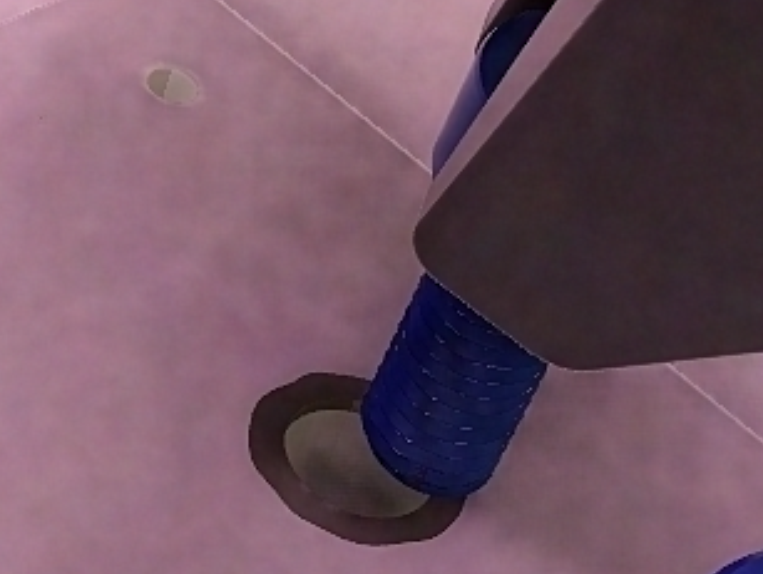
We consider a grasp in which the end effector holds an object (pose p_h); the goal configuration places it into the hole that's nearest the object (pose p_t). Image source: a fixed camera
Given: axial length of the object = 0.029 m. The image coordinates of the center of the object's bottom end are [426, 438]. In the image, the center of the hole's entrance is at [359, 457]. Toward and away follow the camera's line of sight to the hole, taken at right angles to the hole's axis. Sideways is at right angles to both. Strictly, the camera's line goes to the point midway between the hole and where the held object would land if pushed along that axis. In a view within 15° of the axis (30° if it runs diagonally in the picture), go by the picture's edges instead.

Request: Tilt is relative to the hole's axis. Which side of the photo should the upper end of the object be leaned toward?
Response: The left.

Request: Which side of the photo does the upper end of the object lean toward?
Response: The right.

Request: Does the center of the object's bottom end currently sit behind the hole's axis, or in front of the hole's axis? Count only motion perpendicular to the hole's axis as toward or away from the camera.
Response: Behind

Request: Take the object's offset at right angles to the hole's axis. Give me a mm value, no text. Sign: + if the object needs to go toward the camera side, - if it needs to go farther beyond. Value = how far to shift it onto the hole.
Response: 2.8

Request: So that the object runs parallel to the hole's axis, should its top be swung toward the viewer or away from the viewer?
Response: Away

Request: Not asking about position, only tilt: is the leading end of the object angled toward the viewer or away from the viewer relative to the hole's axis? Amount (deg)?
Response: Away, 6°
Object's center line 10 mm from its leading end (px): [482, 328]
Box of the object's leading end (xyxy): [357, 379, 495, 500]
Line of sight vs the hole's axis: 47°
